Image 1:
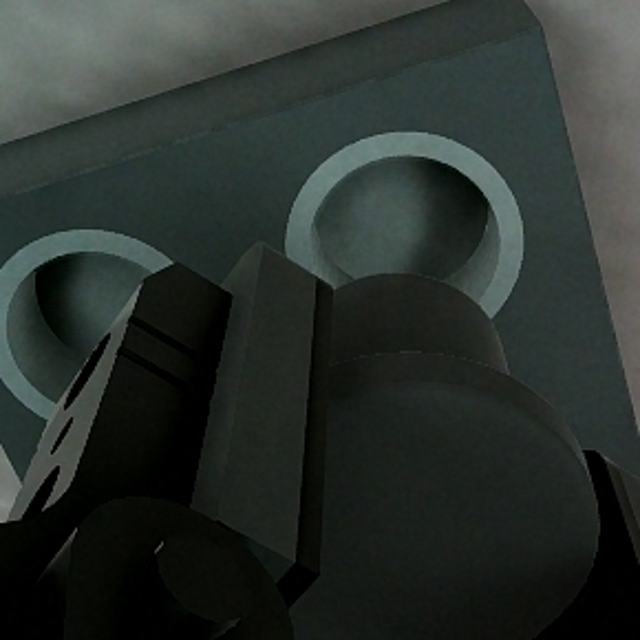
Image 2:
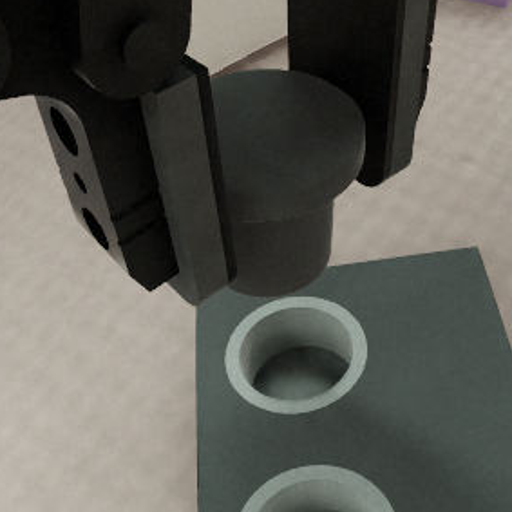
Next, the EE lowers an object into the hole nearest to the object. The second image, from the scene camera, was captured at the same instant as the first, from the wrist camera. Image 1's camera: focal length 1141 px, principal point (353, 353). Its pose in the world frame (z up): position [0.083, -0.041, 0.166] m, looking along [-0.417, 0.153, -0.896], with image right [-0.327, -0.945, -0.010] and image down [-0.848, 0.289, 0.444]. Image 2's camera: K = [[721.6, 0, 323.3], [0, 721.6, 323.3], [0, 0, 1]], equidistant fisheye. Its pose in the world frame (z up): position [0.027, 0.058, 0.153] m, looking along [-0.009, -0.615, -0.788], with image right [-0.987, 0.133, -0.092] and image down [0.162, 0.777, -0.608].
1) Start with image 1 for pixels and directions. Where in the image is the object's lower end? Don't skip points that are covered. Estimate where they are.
(394, 362)

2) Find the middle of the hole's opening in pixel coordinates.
(404, 248)

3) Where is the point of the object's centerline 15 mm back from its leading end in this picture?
(400, 453)

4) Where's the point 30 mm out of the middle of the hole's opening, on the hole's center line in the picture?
(413, 357)

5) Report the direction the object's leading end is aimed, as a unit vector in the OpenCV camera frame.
[0.00, -0.53, 0.85]

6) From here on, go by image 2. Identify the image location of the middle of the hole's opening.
(295, 351)

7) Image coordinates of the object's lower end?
(268, 253)

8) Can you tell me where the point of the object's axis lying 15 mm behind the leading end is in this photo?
(263, 187)

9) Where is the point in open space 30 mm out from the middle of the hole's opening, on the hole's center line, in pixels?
(274, 251)

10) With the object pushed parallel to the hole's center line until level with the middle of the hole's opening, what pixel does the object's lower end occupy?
(292, 359)

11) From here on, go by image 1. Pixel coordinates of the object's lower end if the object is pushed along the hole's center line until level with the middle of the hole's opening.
(388, 246)

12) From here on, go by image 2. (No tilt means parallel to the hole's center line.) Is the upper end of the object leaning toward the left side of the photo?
No

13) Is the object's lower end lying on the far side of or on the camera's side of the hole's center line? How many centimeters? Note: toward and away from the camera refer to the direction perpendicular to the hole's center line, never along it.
0.17 cm to the camera's side

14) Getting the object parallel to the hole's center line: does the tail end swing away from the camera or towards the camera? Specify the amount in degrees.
1° away

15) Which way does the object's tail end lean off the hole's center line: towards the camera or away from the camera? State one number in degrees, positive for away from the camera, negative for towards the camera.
-1

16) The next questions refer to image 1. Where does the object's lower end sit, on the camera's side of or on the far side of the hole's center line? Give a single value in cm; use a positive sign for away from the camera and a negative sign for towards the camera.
-0.04
